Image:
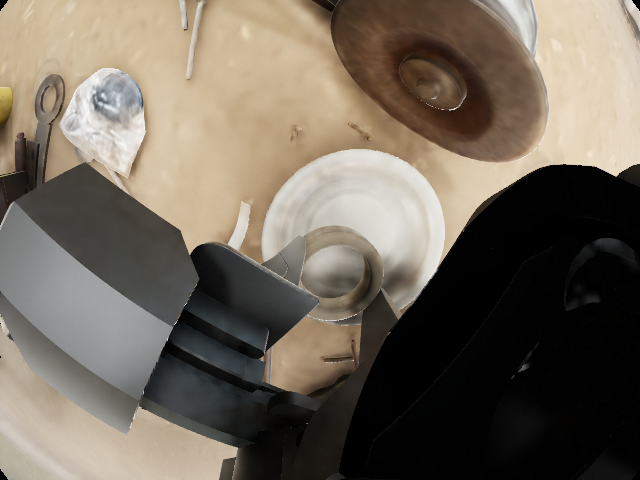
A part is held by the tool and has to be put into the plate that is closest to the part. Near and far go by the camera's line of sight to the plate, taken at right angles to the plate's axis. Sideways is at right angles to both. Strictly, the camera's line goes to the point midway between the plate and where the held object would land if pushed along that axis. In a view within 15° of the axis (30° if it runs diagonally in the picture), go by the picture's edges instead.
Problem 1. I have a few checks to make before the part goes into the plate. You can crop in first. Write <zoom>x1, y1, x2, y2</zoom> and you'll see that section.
<zoom>160, 20, 500, 360</zoom>
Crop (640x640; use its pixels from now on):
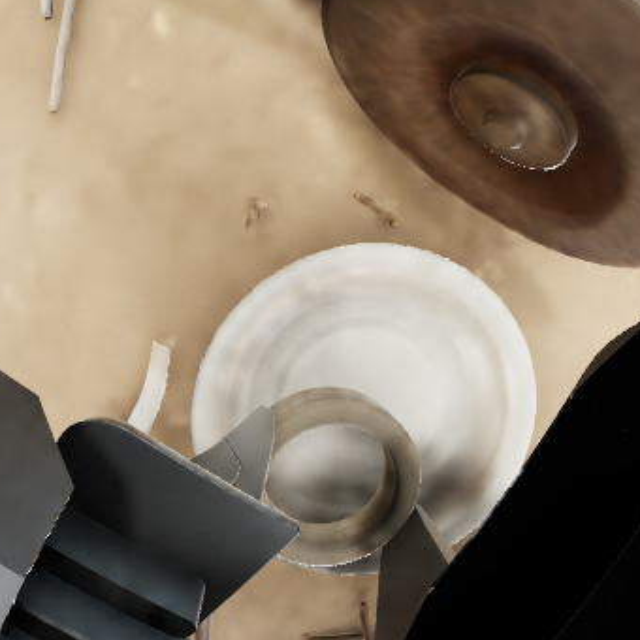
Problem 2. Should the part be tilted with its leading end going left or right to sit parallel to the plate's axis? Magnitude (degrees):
3.9° right
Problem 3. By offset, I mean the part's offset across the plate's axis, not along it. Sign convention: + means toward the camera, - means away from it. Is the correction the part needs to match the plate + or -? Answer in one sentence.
The correction is +.
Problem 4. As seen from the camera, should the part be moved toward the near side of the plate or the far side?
near
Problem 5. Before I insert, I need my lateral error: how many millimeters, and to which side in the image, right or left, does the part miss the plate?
17.7 mm, left
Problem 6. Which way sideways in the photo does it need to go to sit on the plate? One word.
right
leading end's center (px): (323, 469)
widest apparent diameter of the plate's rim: 331 px
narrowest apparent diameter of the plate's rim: 301 px
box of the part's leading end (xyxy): [237, 385, 405, 542]
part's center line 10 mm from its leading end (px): (330, 484)
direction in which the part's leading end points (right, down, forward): [-0.14, -0.31, 0.94]
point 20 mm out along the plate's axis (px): (392, 460)
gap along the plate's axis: 2.6 mm
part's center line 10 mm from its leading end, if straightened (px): (328, 485)
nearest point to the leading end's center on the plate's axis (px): (377, 434)
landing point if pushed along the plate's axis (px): (322, 465)
